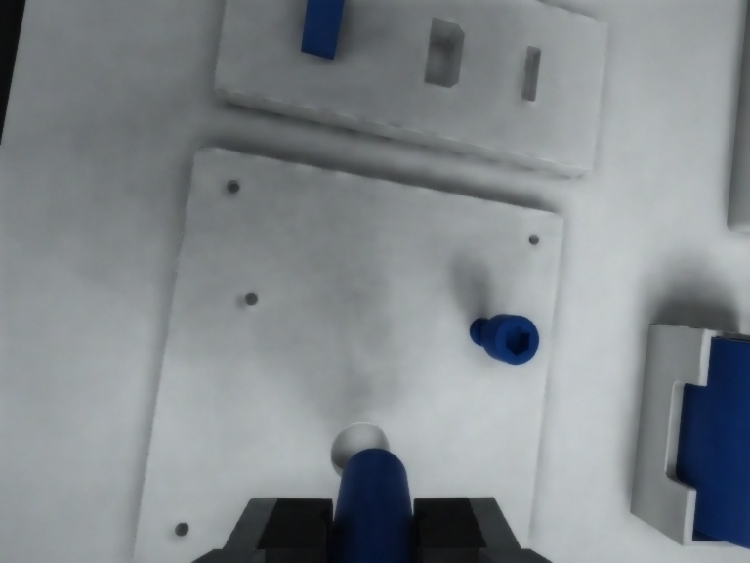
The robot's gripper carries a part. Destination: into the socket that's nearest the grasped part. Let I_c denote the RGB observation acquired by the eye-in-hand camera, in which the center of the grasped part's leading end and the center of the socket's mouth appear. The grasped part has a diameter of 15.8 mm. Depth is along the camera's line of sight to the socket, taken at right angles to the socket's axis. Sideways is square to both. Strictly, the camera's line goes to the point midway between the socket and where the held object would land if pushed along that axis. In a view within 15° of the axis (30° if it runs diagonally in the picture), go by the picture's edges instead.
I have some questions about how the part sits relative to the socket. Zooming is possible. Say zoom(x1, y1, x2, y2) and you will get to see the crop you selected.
zoom(270, 330, 500, 560)
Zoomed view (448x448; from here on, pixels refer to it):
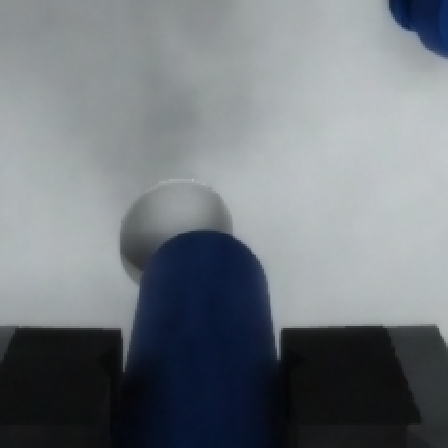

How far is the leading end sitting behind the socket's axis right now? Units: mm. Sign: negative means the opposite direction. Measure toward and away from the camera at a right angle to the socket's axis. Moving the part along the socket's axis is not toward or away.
0.0

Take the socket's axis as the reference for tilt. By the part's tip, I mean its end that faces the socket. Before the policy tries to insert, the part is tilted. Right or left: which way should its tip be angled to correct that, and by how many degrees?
Left, 12 degrees

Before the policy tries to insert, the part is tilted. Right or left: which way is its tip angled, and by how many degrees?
Right, 12 degrees
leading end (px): (203, 291)
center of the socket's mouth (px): (177, 238)
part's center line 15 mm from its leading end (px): (202, 358)
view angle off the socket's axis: 23 degrees
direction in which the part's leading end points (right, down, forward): [0.01, -0.01, 1.00]
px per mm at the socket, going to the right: 7.1
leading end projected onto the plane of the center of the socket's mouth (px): (177, 238)
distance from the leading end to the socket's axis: 0.0 mm
